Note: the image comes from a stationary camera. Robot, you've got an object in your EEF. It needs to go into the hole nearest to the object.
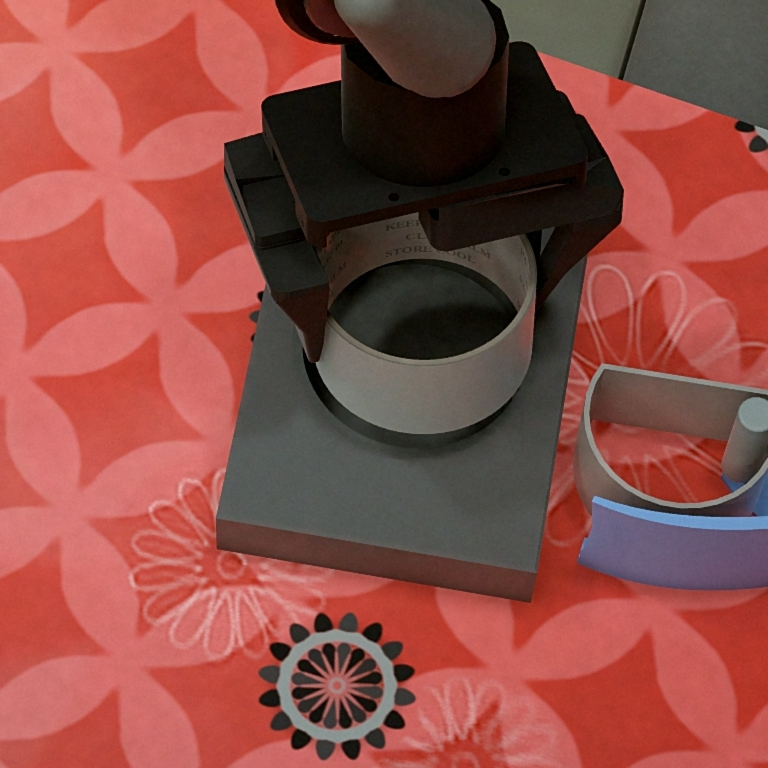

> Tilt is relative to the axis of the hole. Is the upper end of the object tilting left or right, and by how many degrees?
Left, 2.9 degrees
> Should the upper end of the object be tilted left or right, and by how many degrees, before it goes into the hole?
Right, 2.9 degrees
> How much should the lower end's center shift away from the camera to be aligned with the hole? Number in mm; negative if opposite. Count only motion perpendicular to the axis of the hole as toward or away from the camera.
6.0
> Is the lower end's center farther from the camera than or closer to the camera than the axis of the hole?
Closer
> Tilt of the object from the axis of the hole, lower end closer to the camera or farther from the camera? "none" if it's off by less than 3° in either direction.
Closer
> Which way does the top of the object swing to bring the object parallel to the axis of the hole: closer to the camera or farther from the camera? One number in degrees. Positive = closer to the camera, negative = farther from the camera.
7.1
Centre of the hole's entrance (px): [415, 345]
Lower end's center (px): [422, 341]
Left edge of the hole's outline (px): [302, 334]
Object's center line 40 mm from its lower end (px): [423, 280]
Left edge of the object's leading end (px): [313, 333]
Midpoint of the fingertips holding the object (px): [420, 324]
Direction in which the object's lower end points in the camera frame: [0.00, 0.55, 0.83]
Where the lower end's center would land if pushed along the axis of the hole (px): [420, 360]
